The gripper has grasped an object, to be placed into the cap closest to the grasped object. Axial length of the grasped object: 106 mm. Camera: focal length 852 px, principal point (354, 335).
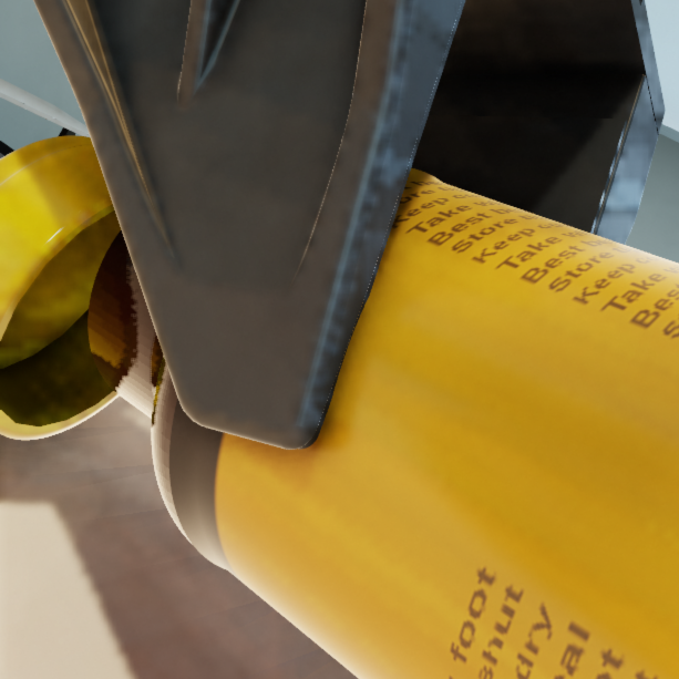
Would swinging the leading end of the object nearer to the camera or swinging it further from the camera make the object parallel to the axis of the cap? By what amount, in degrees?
Nearer, 20°
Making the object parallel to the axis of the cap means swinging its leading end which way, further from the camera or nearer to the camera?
Nearer
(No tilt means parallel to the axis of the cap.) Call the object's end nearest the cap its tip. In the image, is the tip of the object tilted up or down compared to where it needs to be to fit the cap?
down
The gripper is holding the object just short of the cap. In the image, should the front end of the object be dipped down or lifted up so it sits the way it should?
up
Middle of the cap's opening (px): (105, 316)
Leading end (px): (197, 296)
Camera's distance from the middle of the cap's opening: 11.9 cm
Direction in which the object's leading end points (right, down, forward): [-0.73, -0.37, 0.57]
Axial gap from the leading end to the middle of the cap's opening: 8.7 mm
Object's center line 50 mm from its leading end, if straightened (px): (516, 523)
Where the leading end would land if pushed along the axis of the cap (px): (149, 262)
